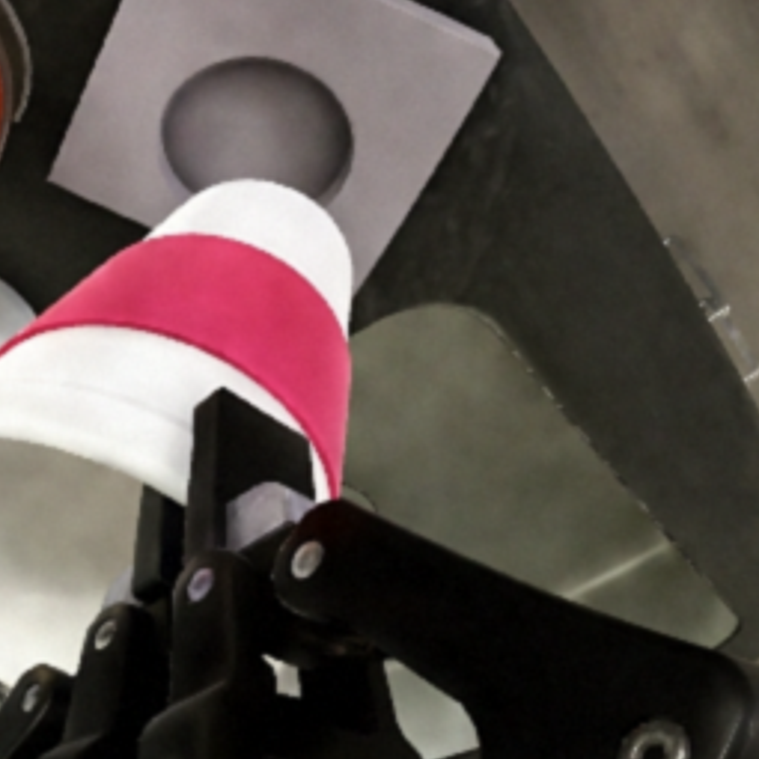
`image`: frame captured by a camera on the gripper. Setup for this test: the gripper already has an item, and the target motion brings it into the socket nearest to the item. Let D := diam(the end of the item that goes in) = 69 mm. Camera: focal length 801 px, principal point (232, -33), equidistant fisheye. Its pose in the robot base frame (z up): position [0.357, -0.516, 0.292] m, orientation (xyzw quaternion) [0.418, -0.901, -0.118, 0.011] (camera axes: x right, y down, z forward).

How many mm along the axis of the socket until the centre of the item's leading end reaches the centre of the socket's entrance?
Can't tell exactly at this size: probably 12 to 43 mm. A closer look would help.
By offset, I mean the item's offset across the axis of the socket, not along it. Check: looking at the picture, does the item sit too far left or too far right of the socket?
Too far right
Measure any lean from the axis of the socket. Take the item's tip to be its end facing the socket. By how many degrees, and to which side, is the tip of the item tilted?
10° to the right
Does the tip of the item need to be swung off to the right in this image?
No.
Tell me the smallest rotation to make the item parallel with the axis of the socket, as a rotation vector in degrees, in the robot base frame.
[1, -13, 0]
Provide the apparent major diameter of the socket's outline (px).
197 px
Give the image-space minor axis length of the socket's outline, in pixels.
175 px
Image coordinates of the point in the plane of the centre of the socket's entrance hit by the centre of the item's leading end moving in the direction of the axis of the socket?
(260, 215)
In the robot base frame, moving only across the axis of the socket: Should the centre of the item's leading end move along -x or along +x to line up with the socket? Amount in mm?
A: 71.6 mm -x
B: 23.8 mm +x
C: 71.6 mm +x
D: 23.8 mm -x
B
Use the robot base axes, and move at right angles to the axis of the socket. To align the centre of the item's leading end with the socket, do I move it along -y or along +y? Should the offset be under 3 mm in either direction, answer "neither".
-y
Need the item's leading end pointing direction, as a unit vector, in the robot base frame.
[-0.22, -0.02, -0.98]
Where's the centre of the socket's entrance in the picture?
(254, 150)
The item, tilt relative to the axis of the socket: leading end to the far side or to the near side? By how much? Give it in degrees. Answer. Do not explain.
Far side, 8 degrees
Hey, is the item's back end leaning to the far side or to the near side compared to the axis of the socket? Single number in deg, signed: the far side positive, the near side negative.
-8
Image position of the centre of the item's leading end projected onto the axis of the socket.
(248, 197)
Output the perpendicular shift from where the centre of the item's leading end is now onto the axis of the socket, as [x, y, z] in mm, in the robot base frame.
[23.8, -16.5, 0.0]
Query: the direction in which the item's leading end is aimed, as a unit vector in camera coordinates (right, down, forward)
[0.24, -0.06, 0.97]
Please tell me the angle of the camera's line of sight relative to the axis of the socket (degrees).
26 degrees
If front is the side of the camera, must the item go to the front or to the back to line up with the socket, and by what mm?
To the front, 28.5 mm.
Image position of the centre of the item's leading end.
(256, 268)
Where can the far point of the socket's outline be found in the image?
(245, 233)
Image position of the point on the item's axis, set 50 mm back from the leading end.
(220, 337)
